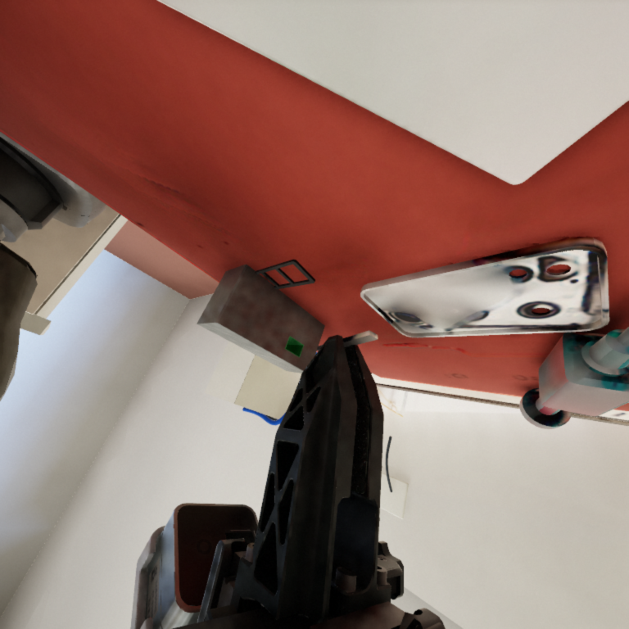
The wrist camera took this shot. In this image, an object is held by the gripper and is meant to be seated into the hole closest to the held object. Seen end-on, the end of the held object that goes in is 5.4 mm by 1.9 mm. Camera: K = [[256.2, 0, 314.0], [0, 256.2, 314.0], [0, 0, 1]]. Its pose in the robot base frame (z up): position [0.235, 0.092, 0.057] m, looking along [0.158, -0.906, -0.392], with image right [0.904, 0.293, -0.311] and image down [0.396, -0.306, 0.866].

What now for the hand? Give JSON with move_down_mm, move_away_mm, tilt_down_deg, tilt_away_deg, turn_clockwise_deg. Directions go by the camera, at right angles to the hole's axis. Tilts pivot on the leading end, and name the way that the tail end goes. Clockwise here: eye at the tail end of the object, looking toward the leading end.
{"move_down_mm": -1.1, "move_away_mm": -3.9, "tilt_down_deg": 13, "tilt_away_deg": 3, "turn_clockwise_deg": 9}
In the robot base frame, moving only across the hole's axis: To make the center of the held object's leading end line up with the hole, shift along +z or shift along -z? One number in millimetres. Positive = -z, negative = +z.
0
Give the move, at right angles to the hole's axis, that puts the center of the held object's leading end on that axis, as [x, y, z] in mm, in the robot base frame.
[-3.5, 2.1, 0.4]
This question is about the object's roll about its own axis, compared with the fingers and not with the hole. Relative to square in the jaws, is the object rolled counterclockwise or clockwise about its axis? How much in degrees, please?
Can't tell exactly from this view: somewhere between 1.0° clockwise and 28.0° counterclockwise. A closer look or another angle would help.
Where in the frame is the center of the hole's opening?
x=294, y=346
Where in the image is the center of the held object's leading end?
x=319, y=350
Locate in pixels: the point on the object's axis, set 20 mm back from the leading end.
x=352, y=341
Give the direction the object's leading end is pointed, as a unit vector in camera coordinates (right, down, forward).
[-0.67, 0.29, 0.68]
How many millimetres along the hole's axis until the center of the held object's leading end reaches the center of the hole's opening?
13 mm
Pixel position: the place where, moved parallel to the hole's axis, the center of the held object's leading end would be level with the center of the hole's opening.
x=300, y=349
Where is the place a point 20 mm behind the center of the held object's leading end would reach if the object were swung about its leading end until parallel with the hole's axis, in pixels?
x=354, y=352
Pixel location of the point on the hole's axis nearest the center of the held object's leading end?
x=313, y=347
